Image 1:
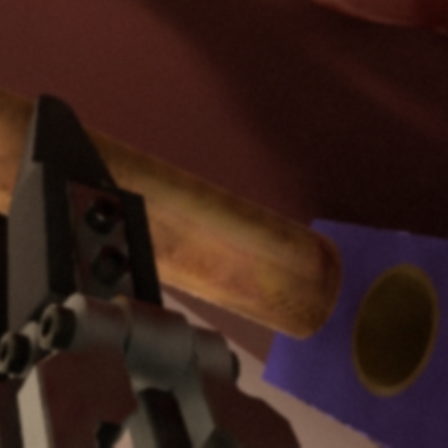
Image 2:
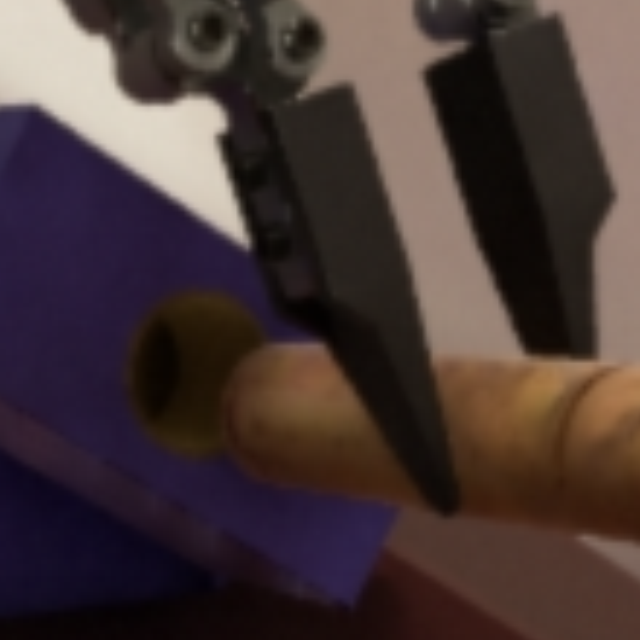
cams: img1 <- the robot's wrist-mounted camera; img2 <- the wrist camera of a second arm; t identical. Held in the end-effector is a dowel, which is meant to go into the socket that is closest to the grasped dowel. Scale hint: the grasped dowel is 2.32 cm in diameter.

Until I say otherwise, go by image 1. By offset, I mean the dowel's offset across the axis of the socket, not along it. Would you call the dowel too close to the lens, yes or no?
No

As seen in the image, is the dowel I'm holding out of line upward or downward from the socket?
upward

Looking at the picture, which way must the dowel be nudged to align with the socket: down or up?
Down

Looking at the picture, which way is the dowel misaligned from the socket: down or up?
Up
